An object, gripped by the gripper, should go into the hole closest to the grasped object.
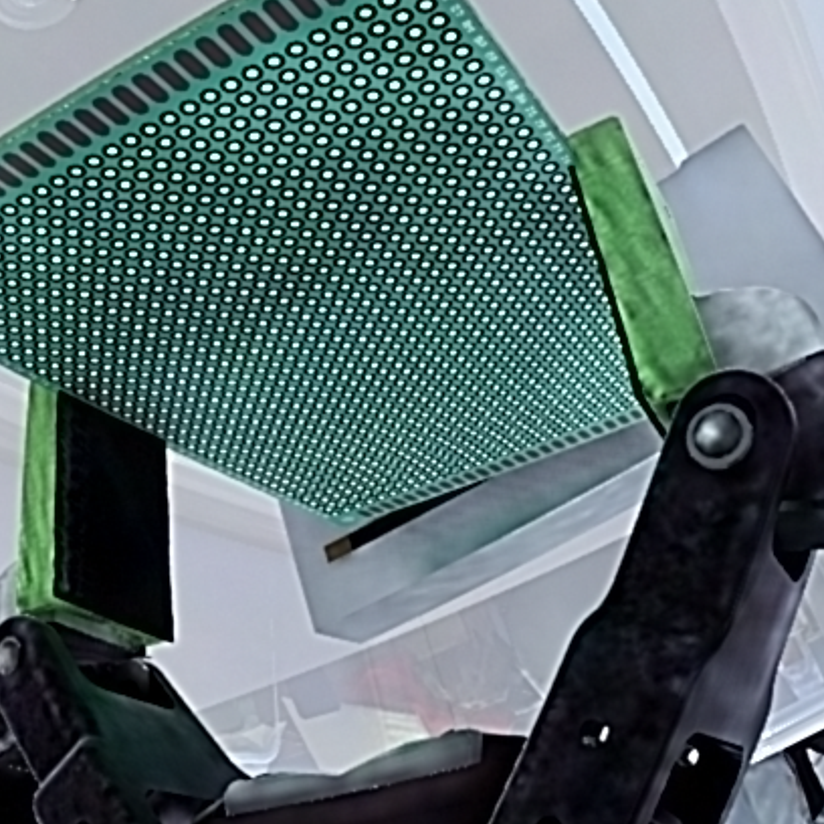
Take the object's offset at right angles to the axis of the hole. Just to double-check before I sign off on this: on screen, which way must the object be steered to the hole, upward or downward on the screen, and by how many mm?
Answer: Upward, 5.3 mm
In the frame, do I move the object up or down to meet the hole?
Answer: up
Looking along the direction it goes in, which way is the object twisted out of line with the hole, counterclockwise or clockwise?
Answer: It's twisted 9° clockwise out of line.
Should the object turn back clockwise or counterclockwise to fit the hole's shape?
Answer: counterclockwise
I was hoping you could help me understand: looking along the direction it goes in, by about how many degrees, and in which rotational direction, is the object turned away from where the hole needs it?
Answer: 9° clockwise
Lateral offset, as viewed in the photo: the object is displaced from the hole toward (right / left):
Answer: Right
